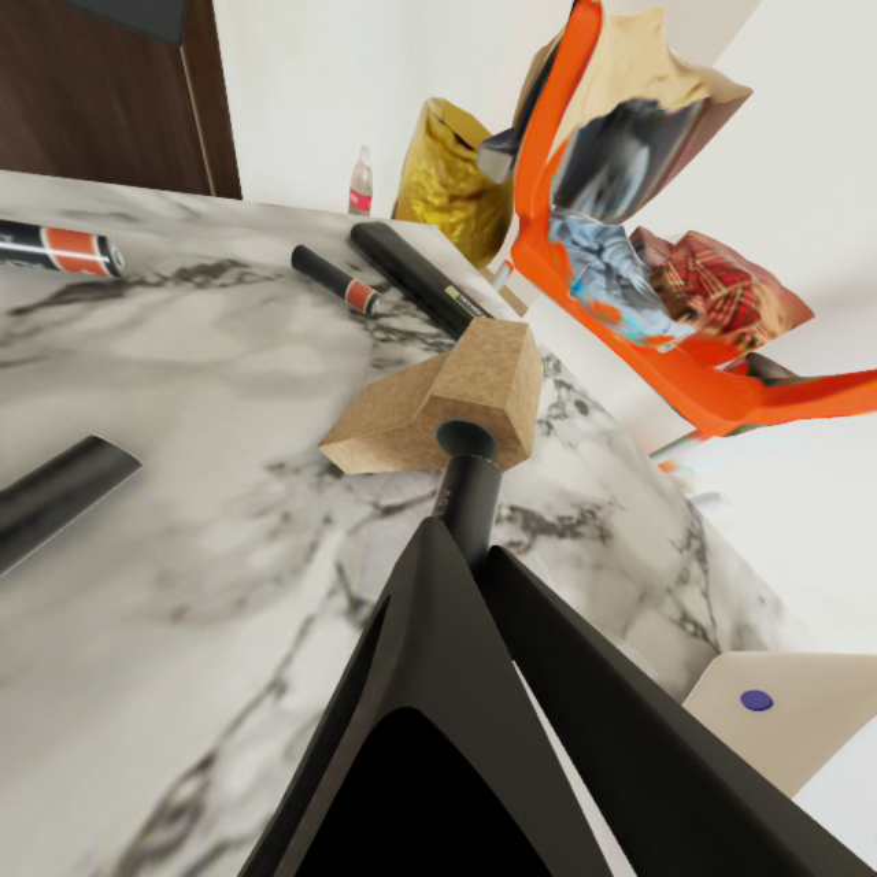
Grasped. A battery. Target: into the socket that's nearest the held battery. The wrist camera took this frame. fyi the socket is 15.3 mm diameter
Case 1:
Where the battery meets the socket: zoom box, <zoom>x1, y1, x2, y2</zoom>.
<zoom>410, 400, 570, 560</zoom>
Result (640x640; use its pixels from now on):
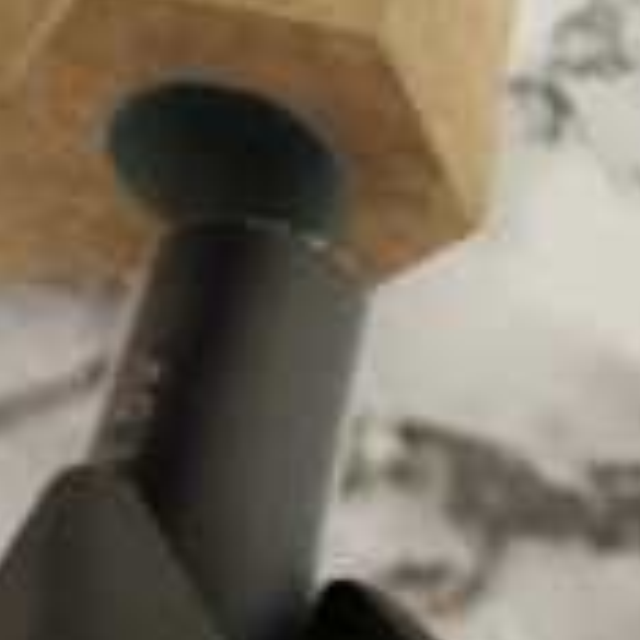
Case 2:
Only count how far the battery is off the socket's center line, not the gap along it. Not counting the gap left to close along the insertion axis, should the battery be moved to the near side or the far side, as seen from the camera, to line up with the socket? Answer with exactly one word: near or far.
near
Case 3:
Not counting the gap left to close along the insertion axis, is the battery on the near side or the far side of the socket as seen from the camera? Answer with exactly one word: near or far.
far
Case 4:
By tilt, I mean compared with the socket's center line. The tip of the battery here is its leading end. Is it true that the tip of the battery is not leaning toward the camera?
No
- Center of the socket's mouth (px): (220, 170)
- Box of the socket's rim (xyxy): [107, 82, 341, 247]
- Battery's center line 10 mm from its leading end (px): (220, 426)
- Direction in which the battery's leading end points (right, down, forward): [0.31, -0.81, 0.50]
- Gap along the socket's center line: 5.6 mm
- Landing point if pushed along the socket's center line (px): (283, 205)
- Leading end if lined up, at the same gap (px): (195, 237)
